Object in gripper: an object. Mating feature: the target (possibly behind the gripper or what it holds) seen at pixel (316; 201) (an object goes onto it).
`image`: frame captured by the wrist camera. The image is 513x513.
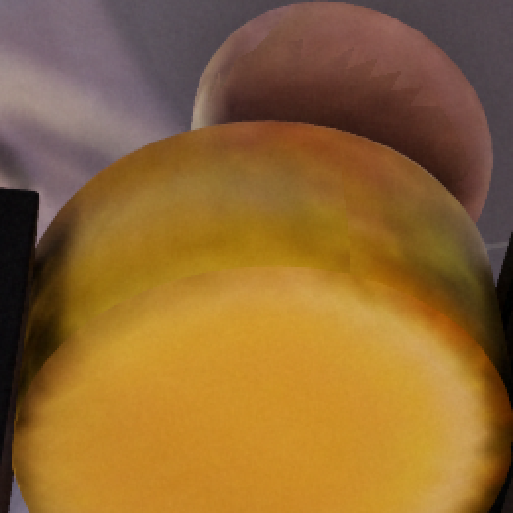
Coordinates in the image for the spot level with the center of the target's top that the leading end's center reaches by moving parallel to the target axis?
(307, 195)
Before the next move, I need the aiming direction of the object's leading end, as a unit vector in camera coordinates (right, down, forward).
[-0.02, -0.48, 0.88]
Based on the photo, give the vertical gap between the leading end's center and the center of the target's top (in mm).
12 mm
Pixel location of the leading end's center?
(258, 297)
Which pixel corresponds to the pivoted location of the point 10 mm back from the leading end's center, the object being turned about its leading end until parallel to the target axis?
(210, 398)
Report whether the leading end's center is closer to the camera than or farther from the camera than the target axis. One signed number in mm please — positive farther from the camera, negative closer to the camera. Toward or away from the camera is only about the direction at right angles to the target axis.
0
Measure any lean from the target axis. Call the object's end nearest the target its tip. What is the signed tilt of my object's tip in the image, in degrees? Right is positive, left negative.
-18°
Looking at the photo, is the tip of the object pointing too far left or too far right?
It's pointing too far left.
